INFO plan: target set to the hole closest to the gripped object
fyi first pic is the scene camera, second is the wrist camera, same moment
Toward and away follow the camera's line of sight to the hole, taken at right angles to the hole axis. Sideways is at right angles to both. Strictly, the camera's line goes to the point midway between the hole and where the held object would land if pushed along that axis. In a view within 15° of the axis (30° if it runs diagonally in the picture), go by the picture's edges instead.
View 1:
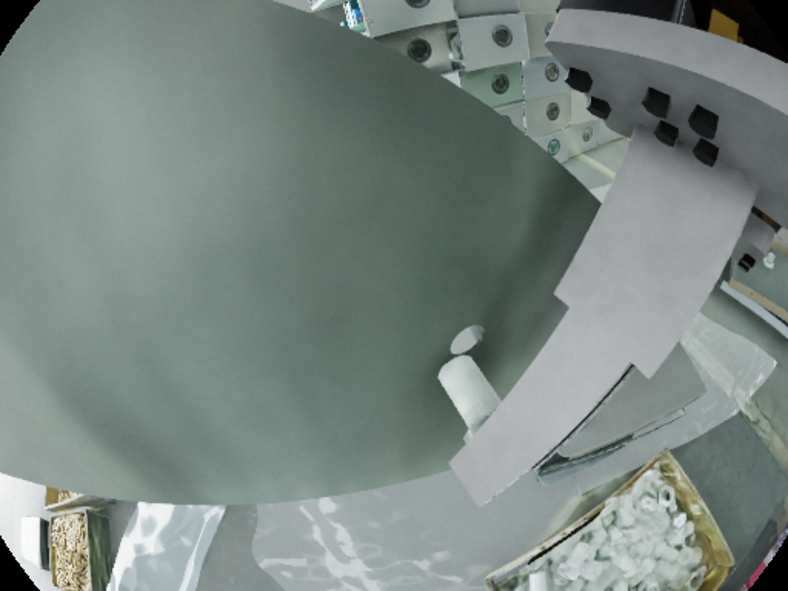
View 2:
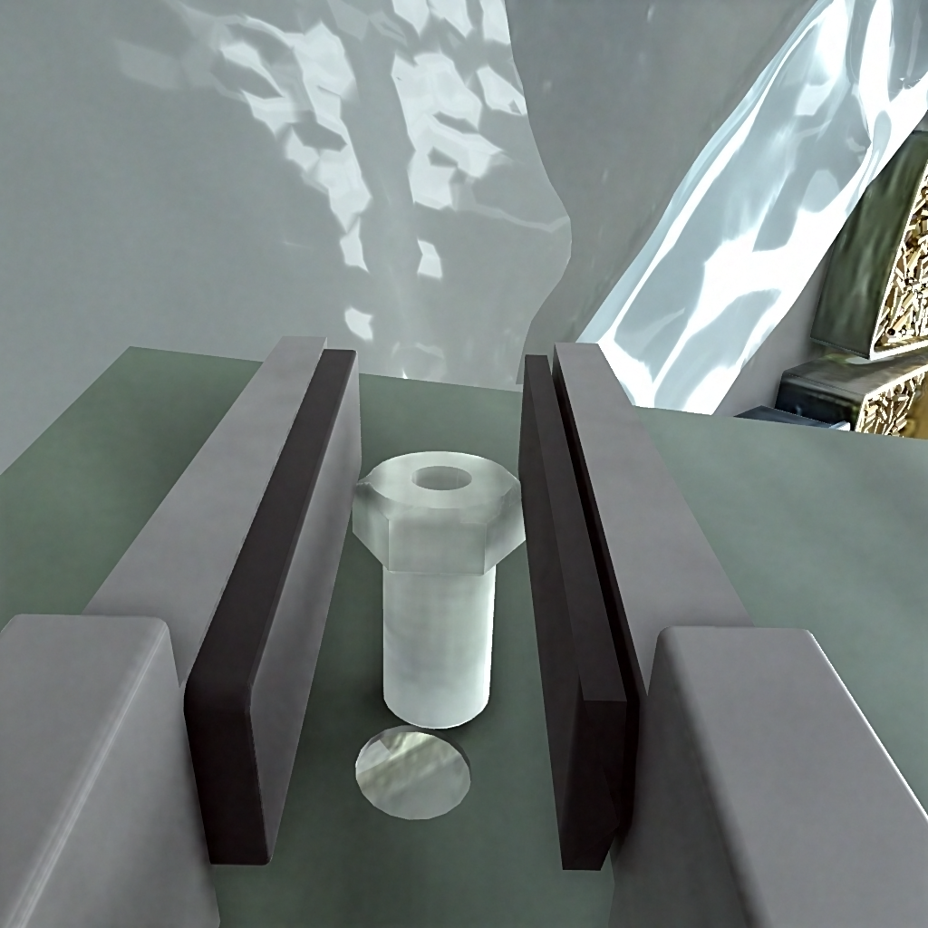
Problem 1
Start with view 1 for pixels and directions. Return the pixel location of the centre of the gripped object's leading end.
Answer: (453, 366)

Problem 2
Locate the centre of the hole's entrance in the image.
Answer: (467, 340)

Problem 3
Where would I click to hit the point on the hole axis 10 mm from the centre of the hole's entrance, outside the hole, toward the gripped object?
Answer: (487, 365)

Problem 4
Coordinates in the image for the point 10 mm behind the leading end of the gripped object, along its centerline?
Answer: (472, 394)

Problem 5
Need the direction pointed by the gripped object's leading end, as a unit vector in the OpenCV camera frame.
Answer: [-0.41, -0.66, 0.63]

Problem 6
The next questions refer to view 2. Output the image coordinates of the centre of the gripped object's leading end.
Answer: (436, 697)

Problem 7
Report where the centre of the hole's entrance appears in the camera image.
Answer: (414, 770)

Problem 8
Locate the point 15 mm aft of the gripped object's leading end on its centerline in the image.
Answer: (439, 571)

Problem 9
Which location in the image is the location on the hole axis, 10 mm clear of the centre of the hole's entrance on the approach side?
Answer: (423, 695)

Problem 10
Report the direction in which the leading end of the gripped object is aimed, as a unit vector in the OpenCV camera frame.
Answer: [-0.03, 0.92, 0.38]

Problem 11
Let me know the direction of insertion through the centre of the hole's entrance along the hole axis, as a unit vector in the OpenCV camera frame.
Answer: [-0.12, 0.86, 0.49]

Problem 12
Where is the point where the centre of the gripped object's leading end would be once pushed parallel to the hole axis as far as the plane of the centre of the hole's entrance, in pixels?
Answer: (434, 710)

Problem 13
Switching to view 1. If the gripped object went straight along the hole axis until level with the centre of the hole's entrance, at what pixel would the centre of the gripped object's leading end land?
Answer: (450, 361)

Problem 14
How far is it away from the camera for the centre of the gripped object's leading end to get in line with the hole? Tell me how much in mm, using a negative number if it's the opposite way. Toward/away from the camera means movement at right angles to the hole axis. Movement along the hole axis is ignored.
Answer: -3.0

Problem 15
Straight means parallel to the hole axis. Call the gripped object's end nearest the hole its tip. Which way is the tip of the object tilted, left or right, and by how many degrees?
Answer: Right, 3 degrees

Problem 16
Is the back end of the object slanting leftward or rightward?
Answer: It slants leftward.

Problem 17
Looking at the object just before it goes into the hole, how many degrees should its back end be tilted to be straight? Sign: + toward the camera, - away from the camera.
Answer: +8°

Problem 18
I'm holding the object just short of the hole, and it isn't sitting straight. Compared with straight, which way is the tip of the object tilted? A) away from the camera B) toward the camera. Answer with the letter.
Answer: B
